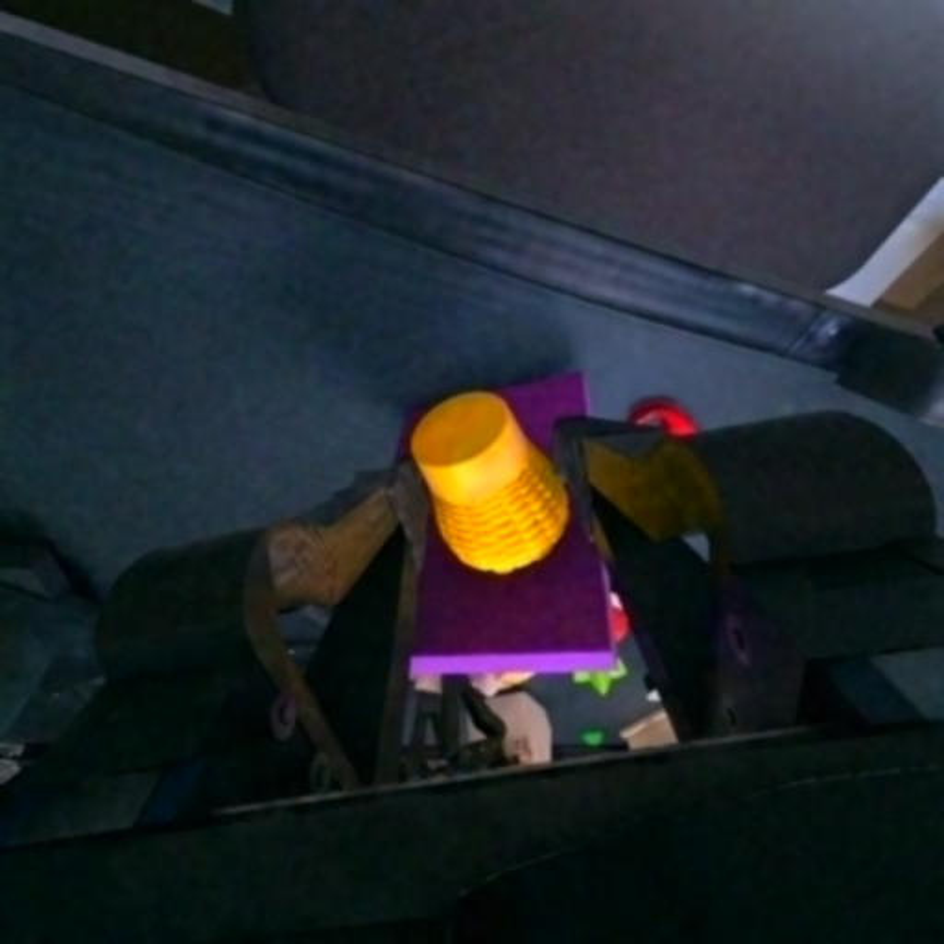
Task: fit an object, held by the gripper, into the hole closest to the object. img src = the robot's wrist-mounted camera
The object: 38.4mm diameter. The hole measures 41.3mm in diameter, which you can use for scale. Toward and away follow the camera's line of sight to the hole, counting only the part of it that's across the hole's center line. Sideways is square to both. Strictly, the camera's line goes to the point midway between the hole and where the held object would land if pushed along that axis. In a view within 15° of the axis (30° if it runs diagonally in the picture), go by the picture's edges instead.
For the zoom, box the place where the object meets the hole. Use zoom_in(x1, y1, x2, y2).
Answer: zoom_in(410, 360, 720, 670)
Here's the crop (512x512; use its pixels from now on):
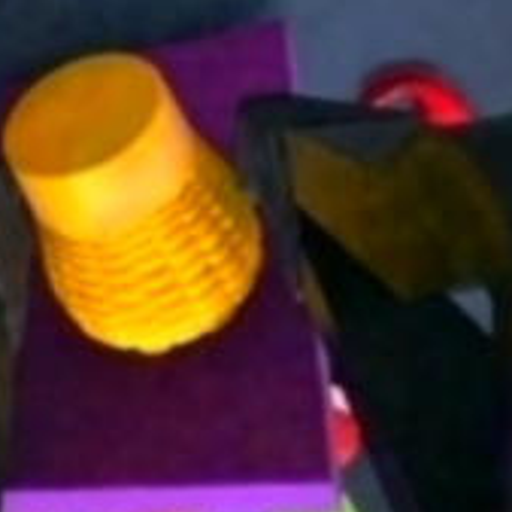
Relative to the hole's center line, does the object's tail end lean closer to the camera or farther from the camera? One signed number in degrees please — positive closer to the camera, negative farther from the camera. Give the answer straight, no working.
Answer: -1
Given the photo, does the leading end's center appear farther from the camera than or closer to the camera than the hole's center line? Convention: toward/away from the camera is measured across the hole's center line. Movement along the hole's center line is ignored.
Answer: closer
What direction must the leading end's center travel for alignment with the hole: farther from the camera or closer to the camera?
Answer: farther
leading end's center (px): [161, 262]
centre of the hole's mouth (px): [161, 264]
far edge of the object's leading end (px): [126, 198]
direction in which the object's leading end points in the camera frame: [0.36, 0.64, 0.68]
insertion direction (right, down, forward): [0.36, 0.62, 0.69]
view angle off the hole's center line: 38°
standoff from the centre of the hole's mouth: 14 mm
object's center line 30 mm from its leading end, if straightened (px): [103, 156]
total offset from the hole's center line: 11 mm
